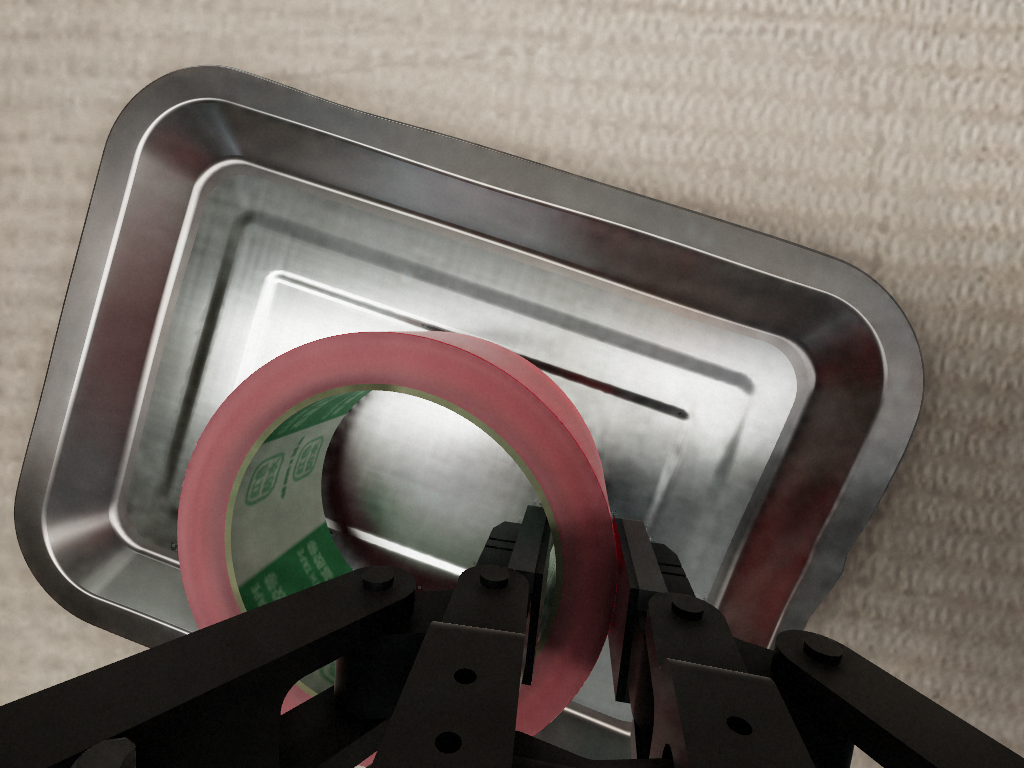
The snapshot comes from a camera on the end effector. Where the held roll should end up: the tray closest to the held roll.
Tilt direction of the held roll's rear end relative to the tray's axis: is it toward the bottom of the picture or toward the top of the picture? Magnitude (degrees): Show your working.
Leading end at (436, 497)
30 mm back along its center line: (404, 536)
If it were straight, that would be at (410, 533)
The difference has a component of 2.8 px toward the bottom of the picture
At about 3.95 px/mm, that's 2.8 / 3.95 = 0.7 mm
Its rear end leans asin(0.7 / 30) = 1° that way, so its leading end points toward the top of the picture
Final answer: 1° down
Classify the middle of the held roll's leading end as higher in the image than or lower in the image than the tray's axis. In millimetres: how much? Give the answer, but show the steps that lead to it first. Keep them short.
Leading end at (436, 497), tray at (429, 457)
Gap along the axis ≈ 4.5 mm
Pushed straight in, it lands at (440, 493)
Its miss has a component of 36.0 px toward the bottom of the picture
Scale that way ≈ 3.15 px/mm
Offset = 36.0 / 3.15 = 11.4 mm
Final answer: 11.4 mm lower
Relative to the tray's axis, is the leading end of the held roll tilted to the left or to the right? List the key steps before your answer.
Leading end at (436, 497)
30 mm back along its center line: (404, 536)
If it were straight, that would be at (410, 533)
The difference has a component of 5.7 px to the left
At about 3.98 px/mm, that's 5.7 / 3.98 = 1.4 mm
Its rear end leans asin(1.4 / 30) = 3° that way, so its leading end points to the right
Final answer: Right
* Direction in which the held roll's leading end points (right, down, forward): [0.12, -0.10, 0.99]
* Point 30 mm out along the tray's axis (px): (401, 482)
